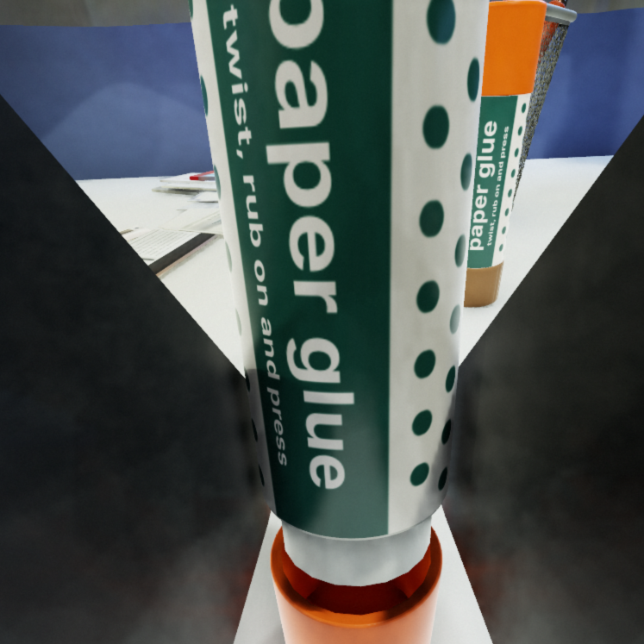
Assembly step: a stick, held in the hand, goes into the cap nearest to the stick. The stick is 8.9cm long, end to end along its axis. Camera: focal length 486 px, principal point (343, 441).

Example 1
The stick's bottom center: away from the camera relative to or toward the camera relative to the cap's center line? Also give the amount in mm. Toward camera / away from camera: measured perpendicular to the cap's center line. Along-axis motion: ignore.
0 mm
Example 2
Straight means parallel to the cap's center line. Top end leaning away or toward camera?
away
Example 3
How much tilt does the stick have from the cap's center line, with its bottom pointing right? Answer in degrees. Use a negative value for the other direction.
1
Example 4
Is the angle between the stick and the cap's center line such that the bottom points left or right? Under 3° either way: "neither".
neither
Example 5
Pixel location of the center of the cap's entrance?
(355, 548)
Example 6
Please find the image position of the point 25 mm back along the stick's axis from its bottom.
(351, 387)
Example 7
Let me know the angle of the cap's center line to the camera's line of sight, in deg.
40
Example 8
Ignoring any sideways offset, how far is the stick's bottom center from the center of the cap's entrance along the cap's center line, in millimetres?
5 mm
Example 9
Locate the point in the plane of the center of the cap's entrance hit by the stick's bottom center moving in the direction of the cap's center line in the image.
(356, 549)
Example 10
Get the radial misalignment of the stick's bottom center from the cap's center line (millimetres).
0
